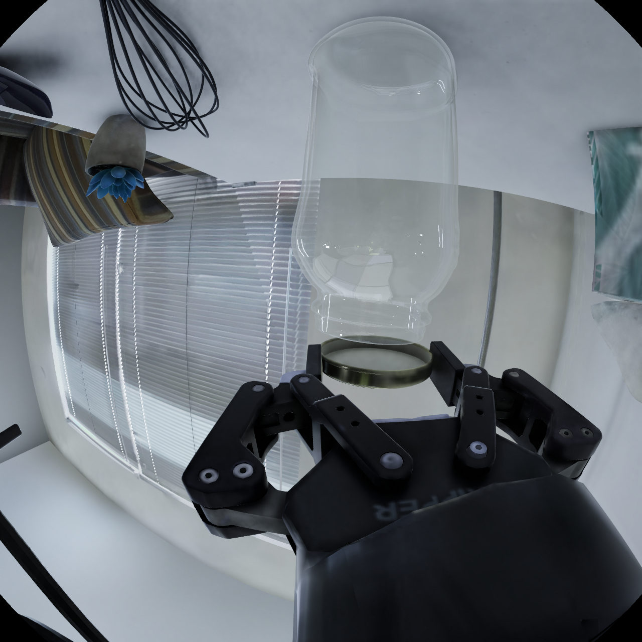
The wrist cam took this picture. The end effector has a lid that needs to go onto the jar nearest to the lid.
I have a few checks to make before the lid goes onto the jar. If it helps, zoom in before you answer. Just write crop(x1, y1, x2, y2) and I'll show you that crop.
crop(250, 210, 460, 420)
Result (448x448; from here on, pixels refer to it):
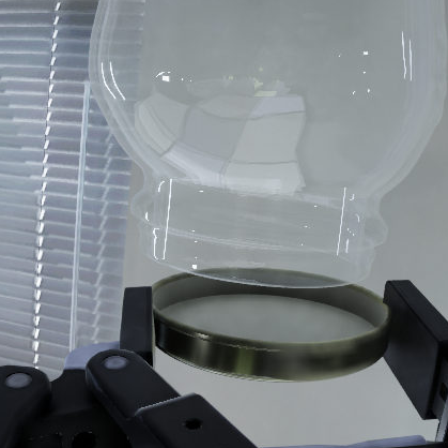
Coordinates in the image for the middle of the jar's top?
x=254, y=258
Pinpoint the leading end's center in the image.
x=269, y=297
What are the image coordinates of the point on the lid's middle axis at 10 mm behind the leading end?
x=266, y=332
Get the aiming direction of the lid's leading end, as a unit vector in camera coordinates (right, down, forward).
[0.03, -0.98, -0.21]
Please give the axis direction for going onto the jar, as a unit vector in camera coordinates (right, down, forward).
[0.08, -0.98, -0.18]
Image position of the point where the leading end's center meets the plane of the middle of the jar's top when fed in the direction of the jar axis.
x=275, y=252
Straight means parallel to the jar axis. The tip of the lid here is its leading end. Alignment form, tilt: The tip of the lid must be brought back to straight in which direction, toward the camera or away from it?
The tip must be brought back 2° away from the camera.
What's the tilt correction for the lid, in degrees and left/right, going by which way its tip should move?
3° right
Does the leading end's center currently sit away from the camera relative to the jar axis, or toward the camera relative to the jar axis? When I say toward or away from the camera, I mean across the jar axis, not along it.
away
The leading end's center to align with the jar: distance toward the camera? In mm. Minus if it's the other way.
10.0
